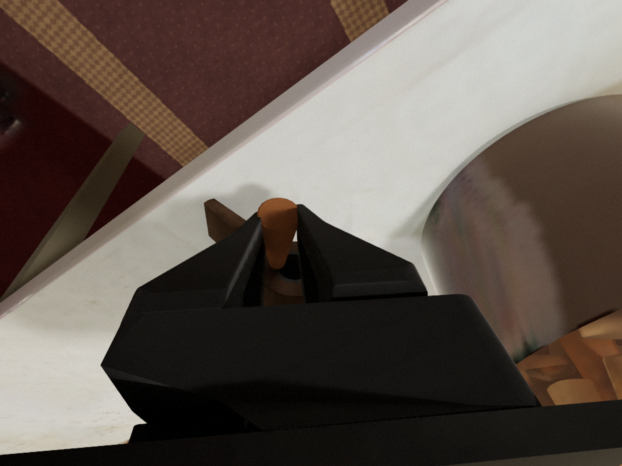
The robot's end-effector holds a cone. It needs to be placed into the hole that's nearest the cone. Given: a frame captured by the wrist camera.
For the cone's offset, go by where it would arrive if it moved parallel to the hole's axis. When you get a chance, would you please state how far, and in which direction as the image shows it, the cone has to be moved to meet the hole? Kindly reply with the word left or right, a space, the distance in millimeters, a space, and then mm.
right 8.7 mm

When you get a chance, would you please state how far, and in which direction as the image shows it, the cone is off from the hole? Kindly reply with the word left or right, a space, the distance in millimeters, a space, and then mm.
left 8.7 mm

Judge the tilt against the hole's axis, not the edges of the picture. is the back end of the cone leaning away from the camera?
no

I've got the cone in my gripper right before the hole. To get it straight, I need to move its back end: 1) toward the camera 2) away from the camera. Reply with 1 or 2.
2
